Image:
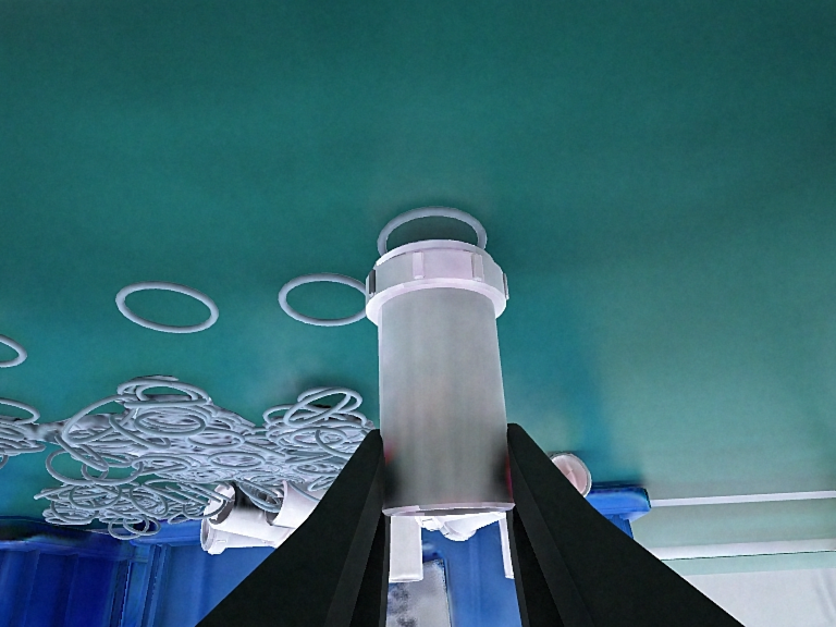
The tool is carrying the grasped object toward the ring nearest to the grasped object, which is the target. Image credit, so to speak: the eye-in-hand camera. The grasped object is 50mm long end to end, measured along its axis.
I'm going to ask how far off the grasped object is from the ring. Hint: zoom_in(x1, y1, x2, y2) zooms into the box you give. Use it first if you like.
zoom_in(240, 167, 700, 627)
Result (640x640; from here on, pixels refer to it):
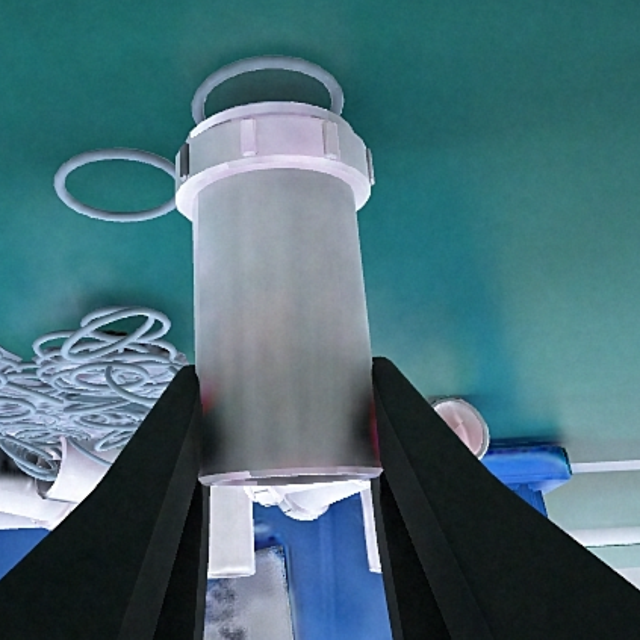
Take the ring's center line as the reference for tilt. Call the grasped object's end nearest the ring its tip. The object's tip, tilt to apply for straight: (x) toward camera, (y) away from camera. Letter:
y
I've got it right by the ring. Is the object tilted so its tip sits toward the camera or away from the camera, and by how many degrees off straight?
Tip toward the camera, 7°
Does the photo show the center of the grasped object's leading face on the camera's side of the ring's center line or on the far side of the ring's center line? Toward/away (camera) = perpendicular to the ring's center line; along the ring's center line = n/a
Far side
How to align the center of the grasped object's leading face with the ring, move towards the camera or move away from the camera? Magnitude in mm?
Towards, 1.7 mm
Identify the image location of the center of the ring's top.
[267, 112]
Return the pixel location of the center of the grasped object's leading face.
[269, 142]
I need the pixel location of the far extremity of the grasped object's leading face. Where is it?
[272, 177]
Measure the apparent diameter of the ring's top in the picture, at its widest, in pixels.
153 px
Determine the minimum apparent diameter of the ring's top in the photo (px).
92 px
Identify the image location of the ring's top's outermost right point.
[344, 106]
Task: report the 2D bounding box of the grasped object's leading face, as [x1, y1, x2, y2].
[185, 98, 353, 178]
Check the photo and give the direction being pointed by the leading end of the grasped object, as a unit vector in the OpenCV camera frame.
[-0.04, -0.92, 0.39]
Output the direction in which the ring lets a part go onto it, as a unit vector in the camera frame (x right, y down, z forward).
[-0.05, -0.86, 0.50]
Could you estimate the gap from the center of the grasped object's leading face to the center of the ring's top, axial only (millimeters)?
4.6 mm
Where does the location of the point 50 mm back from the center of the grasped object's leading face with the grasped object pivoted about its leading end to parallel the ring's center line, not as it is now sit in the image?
[293, 471]
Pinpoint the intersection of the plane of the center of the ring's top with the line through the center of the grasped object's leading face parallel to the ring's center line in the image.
[267, 118]
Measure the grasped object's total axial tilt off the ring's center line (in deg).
7 degrees
